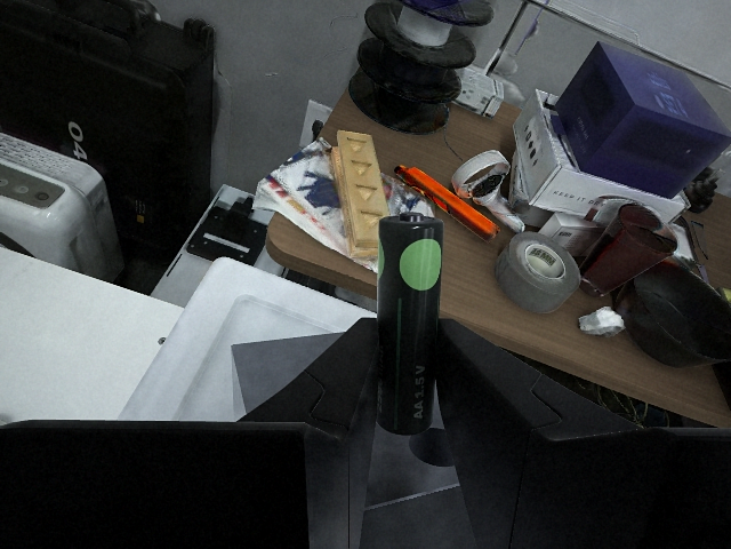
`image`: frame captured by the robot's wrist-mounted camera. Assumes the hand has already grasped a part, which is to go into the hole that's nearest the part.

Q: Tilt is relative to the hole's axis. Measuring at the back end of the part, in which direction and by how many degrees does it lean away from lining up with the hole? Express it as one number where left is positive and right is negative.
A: +3°
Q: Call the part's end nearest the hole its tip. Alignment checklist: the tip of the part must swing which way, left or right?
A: left
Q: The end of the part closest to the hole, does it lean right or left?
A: It leans right.
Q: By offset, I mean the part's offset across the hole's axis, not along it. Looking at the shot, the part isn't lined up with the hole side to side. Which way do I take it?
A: Right
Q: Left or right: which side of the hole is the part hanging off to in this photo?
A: left
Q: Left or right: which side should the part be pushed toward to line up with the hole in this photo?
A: right
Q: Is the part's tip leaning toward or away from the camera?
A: It's leaning toward the camera.
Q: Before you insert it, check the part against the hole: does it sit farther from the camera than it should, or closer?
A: Closer
